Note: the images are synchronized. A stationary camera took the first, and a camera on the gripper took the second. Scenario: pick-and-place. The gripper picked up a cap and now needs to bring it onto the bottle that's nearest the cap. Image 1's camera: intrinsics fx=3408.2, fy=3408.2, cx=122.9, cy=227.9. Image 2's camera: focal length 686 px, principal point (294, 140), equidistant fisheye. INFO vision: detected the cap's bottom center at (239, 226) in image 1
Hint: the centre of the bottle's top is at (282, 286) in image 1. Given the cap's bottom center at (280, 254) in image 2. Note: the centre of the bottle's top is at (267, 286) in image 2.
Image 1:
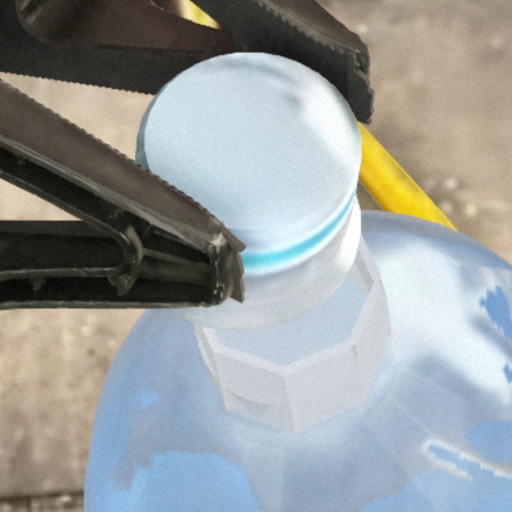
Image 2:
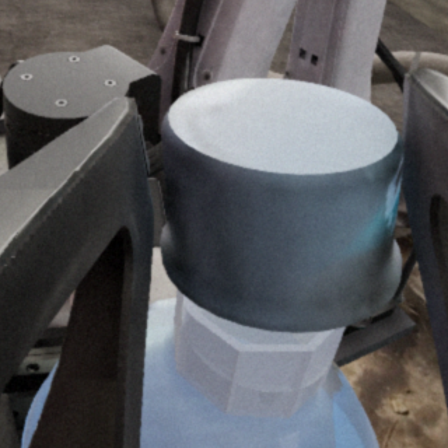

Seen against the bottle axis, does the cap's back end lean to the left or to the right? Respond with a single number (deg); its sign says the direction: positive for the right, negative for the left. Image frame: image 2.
-8
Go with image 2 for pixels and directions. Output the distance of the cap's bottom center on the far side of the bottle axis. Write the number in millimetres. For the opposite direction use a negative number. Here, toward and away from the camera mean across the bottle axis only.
-6.0
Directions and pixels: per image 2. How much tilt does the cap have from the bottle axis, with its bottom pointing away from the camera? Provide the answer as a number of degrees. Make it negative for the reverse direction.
-6
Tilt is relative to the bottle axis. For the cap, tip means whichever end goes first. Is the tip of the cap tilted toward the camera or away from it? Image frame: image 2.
toward
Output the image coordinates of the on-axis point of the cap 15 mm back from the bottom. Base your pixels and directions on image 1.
(247, 173)
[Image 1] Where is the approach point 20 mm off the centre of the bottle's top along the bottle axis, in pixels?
(271, 222)
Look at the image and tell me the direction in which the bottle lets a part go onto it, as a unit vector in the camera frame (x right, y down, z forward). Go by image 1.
[0.12, 0.46, 0.88]
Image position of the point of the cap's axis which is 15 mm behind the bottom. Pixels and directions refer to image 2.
(289, 160)
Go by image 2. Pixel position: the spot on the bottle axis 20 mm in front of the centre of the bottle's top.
(291, 188)
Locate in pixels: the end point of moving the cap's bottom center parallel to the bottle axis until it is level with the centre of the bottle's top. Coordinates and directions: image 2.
(265, 313)
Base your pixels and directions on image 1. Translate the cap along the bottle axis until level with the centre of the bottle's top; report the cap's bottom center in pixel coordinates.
(247, 267)
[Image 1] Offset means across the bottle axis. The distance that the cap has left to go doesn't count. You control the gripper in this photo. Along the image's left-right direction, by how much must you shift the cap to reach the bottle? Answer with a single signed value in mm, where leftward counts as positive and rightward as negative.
-4.5 mm
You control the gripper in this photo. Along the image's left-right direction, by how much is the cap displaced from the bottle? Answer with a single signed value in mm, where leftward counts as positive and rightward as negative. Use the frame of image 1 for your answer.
+4.5 mm
